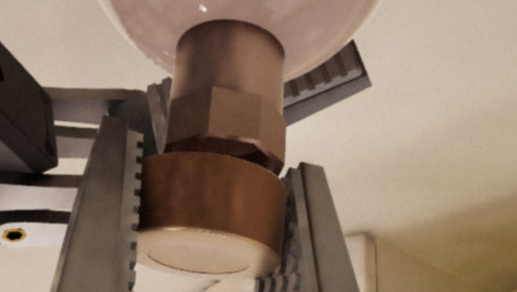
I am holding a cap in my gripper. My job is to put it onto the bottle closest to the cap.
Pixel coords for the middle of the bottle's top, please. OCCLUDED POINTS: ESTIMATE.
(220, 167)
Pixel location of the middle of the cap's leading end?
(208, 182)
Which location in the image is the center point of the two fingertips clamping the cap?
(198, 196)
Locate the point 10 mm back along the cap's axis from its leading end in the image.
(201, 234)
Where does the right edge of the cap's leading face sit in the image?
(287, 191)
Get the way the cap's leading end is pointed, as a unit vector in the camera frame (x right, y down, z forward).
[0.10, -0.89, 0.44]
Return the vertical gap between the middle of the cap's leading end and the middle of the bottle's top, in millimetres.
3.4
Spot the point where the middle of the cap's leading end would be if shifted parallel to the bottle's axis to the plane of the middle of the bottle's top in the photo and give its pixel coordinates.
(209, 166)
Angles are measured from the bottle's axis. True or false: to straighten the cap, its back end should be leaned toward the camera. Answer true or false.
true
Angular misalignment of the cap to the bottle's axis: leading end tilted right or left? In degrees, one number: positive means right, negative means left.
2
